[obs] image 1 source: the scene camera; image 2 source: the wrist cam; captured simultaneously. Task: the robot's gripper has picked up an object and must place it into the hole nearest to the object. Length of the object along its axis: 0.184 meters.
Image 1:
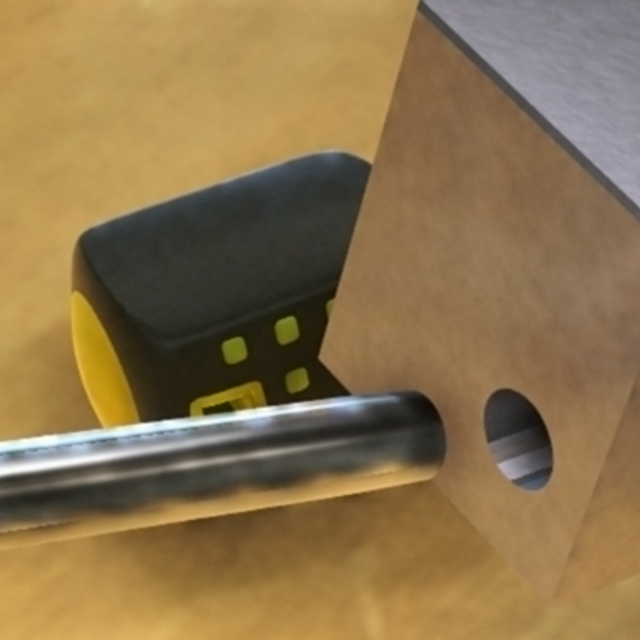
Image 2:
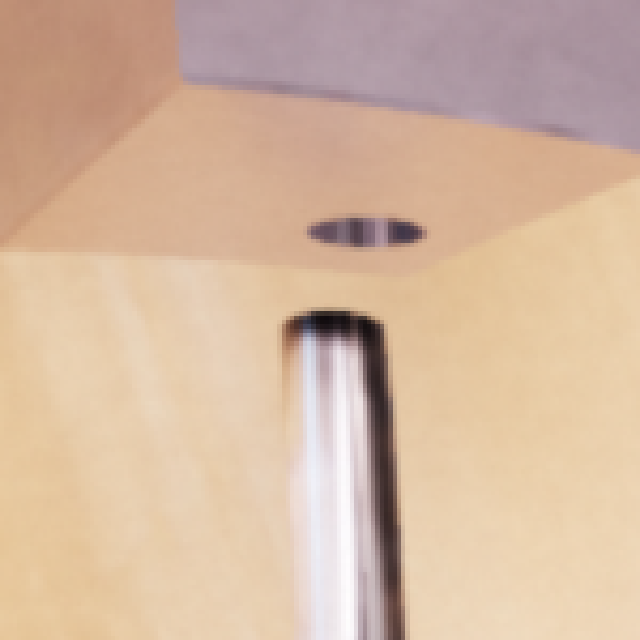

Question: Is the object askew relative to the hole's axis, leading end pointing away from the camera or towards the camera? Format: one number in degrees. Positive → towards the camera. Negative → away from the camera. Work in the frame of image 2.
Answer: -11

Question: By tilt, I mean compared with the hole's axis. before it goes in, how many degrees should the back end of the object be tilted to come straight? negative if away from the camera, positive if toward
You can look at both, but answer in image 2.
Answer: -11°

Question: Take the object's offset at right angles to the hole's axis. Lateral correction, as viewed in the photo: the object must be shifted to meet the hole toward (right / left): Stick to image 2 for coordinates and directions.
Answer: Right

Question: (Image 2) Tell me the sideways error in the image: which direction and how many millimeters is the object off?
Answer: Left, 3 mm

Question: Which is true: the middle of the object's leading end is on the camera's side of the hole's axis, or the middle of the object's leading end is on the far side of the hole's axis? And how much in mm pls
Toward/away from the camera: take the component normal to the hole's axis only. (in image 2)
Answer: 2 mm to the camera's side

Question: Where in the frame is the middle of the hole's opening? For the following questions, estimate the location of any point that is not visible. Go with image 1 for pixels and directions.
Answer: (518, 439)

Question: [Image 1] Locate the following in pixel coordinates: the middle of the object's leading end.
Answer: (417, 435)

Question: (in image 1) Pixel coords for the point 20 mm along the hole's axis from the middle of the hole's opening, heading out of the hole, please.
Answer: (337, 504)

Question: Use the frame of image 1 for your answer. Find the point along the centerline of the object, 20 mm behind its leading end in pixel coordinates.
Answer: (229, 458)

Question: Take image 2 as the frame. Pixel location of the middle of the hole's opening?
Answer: (366, 232)

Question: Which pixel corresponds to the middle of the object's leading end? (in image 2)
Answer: (333, 329)

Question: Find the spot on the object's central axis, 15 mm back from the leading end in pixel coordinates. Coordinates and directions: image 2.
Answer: (342, 503)

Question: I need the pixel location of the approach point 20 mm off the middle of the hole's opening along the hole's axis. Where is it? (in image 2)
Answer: (380, 469)

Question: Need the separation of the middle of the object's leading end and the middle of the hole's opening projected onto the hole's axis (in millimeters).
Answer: 9

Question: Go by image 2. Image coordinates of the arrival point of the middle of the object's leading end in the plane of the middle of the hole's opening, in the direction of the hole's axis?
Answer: (326, 226)

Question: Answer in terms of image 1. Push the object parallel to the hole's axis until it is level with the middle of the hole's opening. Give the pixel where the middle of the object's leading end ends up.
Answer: (494, 408)

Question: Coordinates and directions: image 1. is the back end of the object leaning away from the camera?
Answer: no

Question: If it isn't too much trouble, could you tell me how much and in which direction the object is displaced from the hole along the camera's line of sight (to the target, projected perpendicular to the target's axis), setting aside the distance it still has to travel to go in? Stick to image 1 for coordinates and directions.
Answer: 2 mm away from the camera
